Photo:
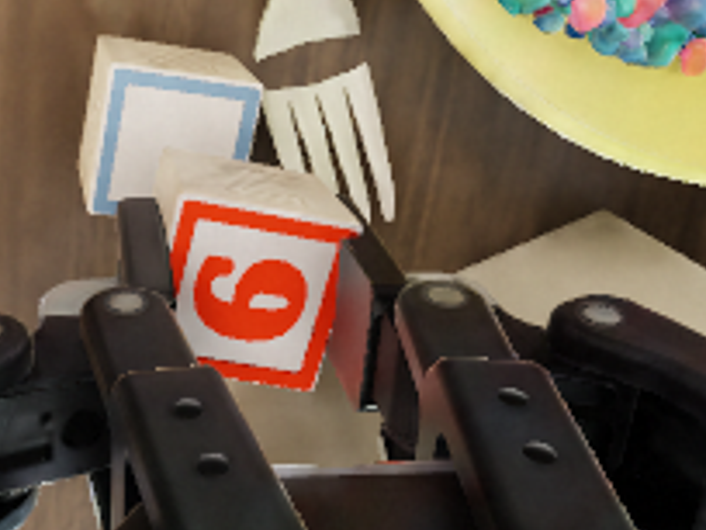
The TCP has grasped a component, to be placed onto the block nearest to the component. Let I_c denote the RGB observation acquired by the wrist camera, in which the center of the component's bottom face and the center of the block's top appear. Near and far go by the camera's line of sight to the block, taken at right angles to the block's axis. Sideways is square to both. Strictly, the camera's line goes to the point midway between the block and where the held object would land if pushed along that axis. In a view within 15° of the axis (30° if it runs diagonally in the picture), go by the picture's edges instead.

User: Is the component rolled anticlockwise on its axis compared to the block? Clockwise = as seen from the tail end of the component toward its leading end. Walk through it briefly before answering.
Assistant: Across its leading end, its midline runs from (143,221) to (299,249)
Matched to the block, that would run from (142,224) to (299,245)
So it's rolled about 3° clockwise
Answer: No
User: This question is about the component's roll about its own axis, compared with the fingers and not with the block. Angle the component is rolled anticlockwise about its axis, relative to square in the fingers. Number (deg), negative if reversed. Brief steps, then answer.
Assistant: Across its leading end, its midline runs from (143,221) to (299,249)
Square in the fingers, that would run from (141,236) to (301,233)
So it's rolled about 12° clockwise
Answer: -12
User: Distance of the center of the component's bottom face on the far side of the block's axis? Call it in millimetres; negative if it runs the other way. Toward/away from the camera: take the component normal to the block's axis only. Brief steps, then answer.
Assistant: Leading end at (222,235), block at (176,151)
Gap along the axis ≈ 7.7 mm
Pushed straight on, it lands at (213,220)
Its miss has a component of 78.4 px further from the camera
Scale that way ≈ 4.8 px/mm
Offset = 78.4 / 4.8 = 16.3 mm
Answer: 16.3
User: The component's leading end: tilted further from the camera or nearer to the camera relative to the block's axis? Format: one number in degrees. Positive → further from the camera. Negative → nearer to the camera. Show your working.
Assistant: If it were straight, the component would be seen about 25° from end-on
It's seen about 22° from end-on
Its tail end leans 25 - 22 = 3° nearer to the camera, so its leading end points further from the camera
Answer: 3
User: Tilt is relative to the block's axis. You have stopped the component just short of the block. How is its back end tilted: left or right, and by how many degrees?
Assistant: Left, 2°
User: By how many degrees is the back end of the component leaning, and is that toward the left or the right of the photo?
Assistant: 2°, toward the left.
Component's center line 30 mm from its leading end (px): (251,298)
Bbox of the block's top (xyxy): [90, 67, 263, 230]
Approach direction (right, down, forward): [-0.12, -0.34, 0.93]
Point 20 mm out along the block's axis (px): (195,185)
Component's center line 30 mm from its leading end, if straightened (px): (262,304)
